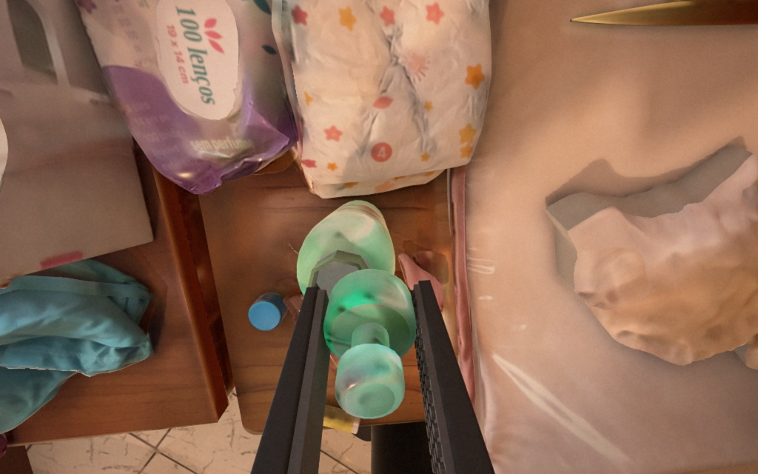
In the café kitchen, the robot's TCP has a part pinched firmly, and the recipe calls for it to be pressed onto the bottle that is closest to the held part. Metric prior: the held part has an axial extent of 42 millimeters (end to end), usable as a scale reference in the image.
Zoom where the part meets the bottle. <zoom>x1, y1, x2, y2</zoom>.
<zoom>240, 200, 480, 440</zoom>
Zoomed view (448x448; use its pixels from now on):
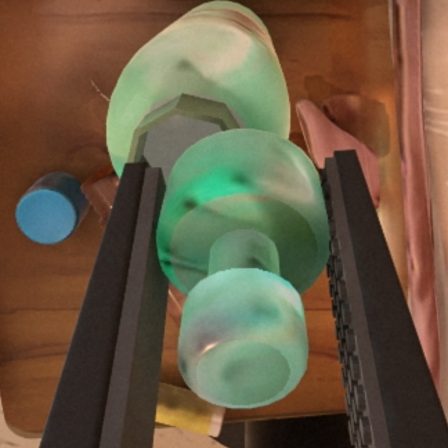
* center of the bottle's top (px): (185, 167)
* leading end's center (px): (244, 194)
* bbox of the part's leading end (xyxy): [167, 127, 321, 254]
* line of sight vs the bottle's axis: 22 degrees
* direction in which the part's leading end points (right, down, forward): [-0.02, -0.40, 0.92]
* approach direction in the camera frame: [-0.02, -0.18, 0.98]
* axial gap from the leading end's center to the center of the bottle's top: 6 mm
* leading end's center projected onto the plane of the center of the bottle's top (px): (244, 184)
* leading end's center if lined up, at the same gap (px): (181, 177)

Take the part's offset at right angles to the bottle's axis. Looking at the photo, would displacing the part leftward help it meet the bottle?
Yes

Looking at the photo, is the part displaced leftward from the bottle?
No

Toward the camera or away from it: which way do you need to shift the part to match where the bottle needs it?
Toward

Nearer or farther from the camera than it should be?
farther

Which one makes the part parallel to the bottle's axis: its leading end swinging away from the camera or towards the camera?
away

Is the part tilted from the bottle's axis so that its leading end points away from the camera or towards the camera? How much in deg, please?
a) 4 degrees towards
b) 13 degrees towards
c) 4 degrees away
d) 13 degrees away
b

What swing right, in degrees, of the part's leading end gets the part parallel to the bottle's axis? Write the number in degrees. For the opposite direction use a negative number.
3

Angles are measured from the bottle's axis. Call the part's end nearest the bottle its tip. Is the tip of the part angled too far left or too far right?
Too far left
